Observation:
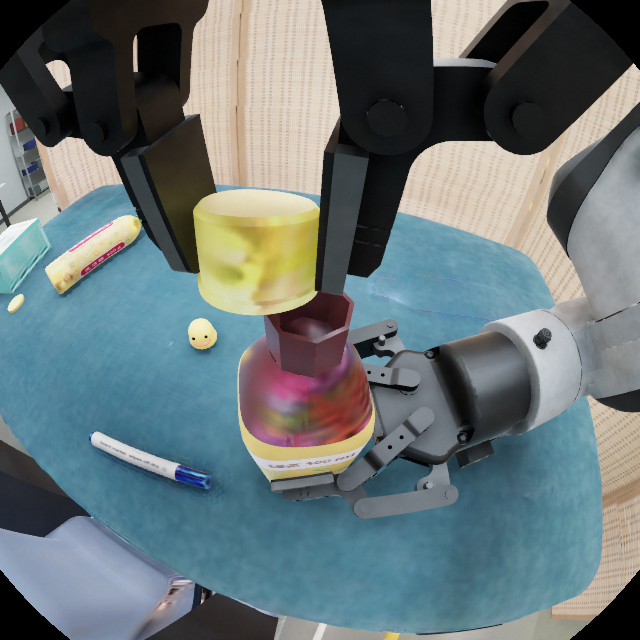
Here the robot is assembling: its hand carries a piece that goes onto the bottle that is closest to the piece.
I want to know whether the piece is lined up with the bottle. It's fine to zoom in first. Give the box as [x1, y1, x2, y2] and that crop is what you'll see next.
[110, 110, 430, 430]
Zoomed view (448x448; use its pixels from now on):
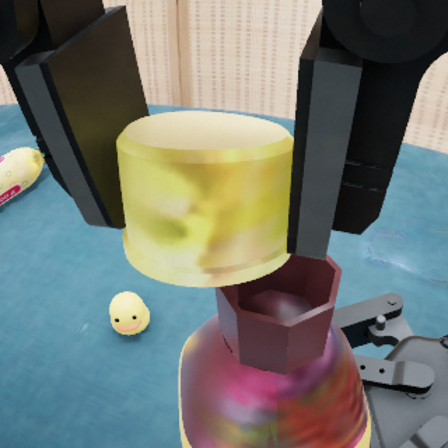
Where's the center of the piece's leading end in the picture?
[208, 241]
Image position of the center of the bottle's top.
[279, 274]
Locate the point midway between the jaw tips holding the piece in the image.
[210, 182]
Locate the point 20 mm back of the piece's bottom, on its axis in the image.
[208, 141]
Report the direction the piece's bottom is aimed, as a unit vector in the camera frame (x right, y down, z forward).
[-0.10, 0.80, 0.59]
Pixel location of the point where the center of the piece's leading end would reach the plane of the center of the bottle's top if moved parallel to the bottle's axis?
[211, 273]
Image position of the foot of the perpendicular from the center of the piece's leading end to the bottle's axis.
[281, 241]
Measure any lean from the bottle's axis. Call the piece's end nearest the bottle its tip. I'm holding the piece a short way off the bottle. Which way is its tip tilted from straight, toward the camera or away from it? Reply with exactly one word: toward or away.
toward
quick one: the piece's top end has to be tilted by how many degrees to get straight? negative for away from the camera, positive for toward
+11.9°
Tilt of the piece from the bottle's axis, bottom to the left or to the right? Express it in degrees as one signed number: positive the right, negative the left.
-3.2
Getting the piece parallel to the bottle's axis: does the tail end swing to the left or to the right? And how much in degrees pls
Left, 3.2°
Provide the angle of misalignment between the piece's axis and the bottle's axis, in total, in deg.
12.3°
